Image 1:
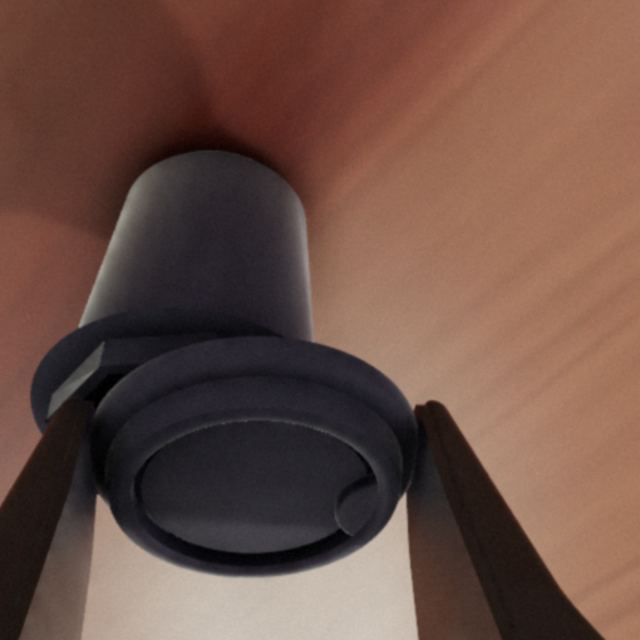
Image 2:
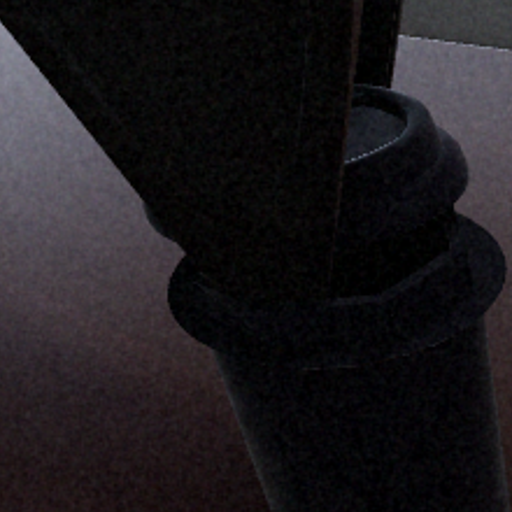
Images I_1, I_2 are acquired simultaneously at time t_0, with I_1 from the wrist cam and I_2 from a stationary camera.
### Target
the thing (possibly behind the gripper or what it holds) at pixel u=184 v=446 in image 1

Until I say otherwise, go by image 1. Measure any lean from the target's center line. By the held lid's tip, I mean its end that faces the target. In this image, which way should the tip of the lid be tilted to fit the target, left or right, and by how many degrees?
Right, 4 degrees
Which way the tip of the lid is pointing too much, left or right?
It points too much to the left.
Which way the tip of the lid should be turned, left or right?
It should be turned to the right.
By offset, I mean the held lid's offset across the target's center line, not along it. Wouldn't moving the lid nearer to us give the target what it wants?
No
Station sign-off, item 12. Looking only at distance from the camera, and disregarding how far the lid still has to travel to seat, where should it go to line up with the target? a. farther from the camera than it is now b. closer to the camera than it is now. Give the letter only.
a
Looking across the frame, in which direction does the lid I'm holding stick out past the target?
To the right.
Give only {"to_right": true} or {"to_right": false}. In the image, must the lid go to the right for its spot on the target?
{"to_right": false}
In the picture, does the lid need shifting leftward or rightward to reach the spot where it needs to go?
It needs shifting leftward.
